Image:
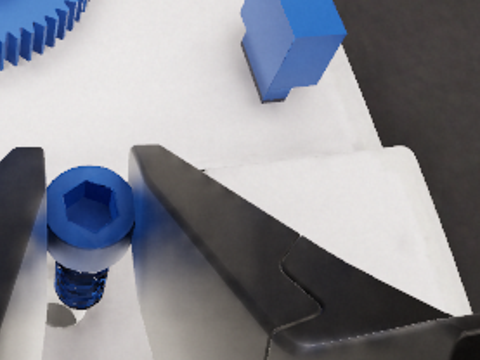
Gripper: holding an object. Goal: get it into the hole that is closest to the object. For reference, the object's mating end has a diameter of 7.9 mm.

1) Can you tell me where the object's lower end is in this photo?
[79, 286]
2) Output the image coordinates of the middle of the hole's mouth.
[59, 301]
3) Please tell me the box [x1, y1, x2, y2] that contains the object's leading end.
[54, 263, 104, 310]
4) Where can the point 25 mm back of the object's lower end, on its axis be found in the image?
[88, 215]
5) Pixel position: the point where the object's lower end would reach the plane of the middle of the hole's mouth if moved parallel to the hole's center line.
[74, 301]
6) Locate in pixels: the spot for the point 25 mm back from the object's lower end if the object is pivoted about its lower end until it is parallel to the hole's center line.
[101, 220]
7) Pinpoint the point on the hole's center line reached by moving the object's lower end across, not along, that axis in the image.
[64, 286]
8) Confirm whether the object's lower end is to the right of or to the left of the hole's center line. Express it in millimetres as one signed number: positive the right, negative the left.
2.3
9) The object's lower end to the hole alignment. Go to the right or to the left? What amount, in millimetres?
left, 2.3 mm
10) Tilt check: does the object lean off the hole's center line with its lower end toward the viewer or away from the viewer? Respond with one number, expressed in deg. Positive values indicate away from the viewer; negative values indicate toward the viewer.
-1
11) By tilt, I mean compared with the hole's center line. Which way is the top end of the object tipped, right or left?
It's tipped left.
